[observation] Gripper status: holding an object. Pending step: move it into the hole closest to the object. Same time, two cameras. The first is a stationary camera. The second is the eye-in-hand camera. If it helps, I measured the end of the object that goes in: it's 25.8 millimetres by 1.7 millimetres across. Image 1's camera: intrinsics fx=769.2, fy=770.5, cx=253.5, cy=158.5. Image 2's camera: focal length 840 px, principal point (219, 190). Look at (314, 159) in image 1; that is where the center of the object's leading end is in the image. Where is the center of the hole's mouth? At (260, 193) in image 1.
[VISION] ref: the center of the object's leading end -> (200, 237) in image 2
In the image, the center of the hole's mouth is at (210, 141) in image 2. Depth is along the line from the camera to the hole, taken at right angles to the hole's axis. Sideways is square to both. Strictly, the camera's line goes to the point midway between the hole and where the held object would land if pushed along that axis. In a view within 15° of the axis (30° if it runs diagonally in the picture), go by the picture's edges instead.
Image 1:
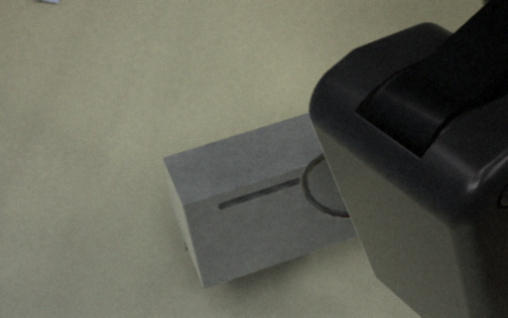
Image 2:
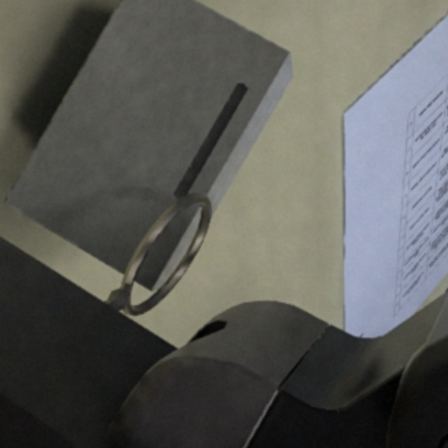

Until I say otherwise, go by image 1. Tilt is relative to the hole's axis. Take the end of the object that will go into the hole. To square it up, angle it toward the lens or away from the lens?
Away from the lens
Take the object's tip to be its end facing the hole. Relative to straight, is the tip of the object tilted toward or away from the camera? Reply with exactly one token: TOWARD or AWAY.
TOWARD
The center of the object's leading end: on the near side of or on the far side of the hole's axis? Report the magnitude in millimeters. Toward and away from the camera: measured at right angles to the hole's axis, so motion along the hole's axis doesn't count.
Near side, 2.2 mm
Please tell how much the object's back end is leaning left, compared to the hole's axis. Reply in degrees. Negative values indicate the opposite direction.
-18
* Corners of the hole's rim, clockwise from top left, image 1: (217, 203), (300, 176), (301, 183), (218, 210)
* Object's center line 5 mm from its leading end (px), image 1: (326, 168)
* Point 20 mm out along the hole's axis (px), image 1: (283, 233)
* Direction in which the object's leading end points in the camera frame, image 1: [-0.67, -0.51, 0.54]
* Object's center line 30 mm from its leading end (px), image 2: (114, 281)
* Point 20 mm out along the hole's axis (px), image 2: (197, 128)
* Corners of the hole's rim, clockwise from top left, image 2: (238, 80), (249, 86), (182, 202), (171, 196)
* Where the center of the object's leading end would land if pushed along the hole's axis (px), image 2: (202, 237)
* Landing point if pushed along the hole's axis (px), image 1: (310, 154)
